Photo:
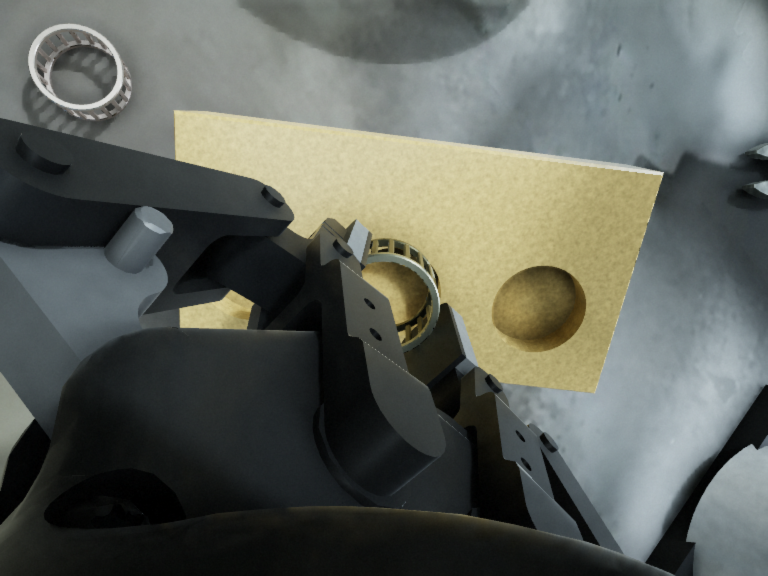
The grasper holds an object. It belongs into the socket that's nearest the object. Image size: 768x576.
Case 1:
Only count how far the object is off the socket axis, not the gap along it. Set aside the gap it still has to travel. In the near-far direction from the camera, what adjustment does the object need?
Move it farther from the camera.
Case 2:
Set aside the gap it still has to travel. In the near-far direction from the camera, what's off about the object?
It's too near the camera.
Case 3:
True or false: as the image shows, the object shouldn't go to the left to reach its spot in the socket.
True
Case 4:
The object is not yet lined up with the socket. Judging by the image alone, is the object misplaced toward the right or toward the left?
Toward the left
